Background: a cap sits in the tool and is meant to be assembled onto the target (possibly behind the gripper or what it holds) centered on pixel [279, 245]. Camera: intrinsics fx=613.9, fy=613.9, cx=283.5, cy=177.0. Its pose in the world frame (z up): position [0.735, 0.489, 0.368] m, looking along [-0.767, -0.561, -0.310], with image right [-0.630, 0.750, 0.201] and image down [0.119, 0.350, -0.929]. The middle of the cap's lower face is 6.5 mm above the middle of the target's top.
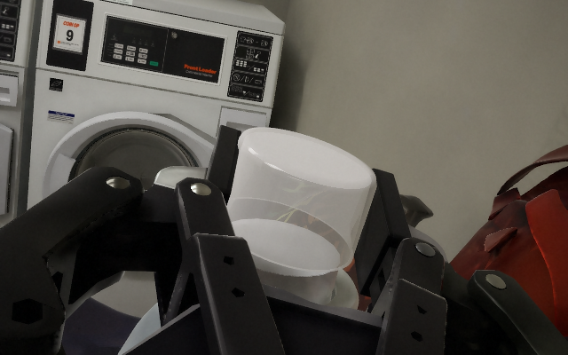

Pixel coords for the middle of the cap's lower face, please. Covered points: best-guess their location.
[283, 231]
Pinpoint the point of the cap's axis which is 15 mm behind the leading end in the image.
[298, 188]
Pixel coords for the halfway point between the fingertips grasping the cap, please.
[296, 173]
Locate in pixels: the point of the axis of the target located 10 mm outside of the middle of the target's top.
[285, 216]
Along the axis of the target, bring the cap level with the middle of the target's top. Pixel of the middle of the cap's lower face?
[279, 250]
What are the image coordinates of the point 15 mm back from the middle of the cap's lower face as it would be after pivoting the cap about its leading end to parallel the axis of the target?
[293, 187]
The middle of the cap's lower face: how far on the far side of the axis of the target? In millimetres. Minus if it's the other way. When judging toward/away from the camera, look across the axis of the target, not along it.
-4.0
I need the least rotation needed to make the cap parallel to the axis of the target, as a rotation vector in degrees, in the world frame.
[5, 3, 0]
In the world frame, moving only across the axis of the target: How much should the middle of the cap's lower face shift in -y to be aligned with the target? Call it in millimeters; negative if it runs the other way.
2.7
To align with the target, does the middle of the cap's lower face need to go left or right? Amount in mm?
0.5 mm left
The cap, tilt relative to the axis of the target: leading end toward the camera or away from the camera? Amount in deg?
0.3 degrees away
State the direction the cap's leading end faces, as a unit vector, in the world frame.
[0.05, -0.09, -0.99]
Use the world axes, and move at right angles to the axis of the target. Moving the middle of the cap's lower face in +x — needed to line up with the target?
no
